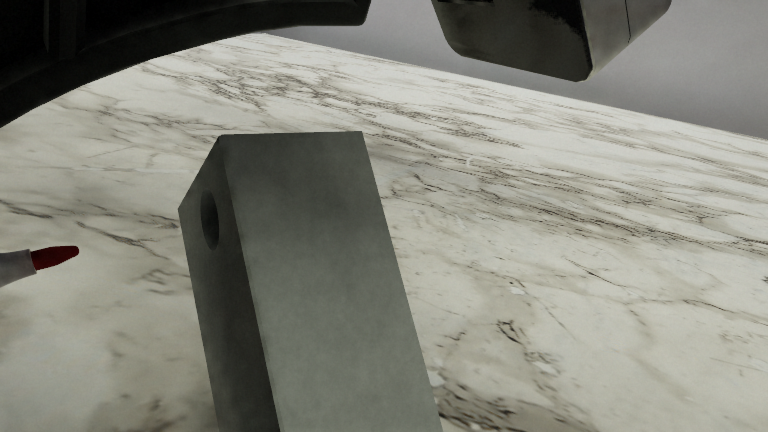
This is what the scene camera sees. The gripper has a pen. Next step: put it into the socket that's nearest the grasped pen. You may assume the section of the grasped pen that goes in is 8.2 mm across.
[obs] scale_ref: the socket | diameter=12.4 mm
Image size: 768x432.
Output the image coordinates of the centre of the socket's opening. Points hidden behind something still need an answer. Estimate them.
[209, 219]
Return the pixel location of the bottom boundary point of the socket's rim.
[213, 250]
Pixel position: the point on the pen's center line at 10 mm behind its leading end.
[12, 266]
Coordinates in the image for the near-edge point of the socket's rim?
[218, 218]
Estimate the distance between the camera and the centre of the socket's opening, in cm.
11.3 cm
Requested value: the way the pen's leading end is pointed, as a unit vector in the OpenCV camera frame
[0.85, -0.25, 0.45]
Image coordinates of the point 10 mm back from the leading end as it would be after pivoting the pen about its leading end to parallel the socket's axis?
[10, 258]
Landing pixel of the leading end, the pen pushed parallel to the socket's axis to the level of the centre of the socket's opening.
[210, 233]
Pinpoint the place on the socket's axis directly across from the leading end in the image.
[77, 233]
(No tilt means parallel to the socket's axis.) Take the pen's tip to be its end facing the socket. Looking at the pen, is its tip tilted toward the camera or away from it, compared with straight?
toward
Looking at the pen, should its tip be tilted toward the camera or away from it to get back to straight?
away
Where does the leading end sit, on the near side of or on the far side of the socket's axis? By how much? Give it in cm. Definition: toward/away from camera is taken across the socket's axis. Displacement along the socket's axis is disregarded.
0.0 cm
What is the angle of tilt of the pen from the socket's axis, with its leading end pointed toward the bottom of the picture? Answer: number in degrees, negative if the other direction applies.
-8
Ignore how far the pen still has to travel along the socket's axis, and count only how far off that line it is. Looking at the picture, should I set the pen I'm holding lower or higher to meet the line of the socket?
higher
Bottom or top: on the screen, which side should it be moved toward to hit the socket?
top
